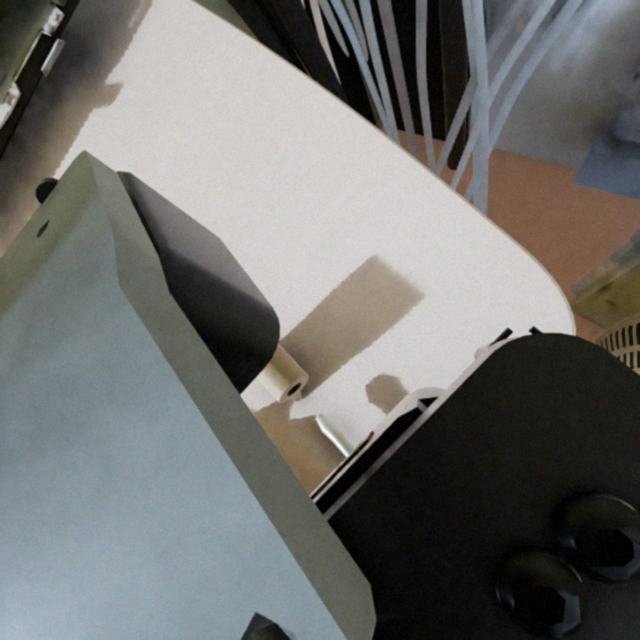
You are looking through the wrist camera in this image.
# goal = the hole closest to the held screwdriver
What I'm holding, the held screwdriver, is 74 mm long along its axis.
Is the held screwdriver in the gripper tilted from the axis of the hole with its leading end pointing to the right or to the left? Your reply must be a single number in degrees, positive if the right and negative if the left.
1

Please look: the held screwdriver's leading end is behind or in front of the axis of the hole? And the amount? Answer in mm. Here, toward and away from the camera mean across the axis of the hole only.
behind, 7 mm

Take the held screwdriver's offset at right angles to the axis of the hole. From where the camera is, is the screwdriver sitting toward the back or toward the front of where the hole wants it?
back

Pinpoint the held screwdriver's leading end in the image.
[318, 416]

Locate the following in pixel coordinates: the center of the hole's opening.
[294, 389]

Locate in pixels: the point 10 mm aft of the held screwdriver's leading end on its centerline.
[337, 437]

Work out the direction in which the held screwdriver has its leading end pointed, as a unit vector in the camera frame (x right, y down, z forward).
[-0.66, -0.65, 0.36]

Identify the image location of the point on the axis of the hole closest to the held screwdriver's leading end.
[315, 413]

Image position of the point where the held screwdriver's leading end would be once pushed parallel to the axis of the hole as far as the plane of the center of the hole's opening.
[297, 393]
